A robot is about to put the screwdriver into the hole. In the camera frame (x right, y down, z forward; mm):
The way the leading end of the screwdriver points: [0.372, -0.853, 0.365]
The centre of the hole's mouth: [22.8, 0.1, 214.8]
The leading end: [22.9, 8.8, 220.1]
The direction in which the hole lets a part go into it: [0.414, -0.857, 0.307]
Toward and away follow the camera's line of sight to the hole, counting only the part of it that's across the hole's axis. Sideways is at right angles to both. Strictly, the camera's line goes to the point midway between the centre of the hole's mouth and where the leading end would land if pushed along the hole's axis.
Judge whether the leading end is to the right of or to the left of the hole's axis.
Right
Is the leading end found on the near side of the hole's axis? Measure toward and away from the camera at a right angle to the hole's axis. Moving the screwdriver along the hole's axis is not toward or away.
No
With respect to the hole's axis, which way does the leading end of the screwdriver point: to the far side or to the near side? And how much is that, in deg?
3 degrees to the far side
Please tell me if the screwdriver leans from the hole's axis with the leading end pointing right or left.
Left
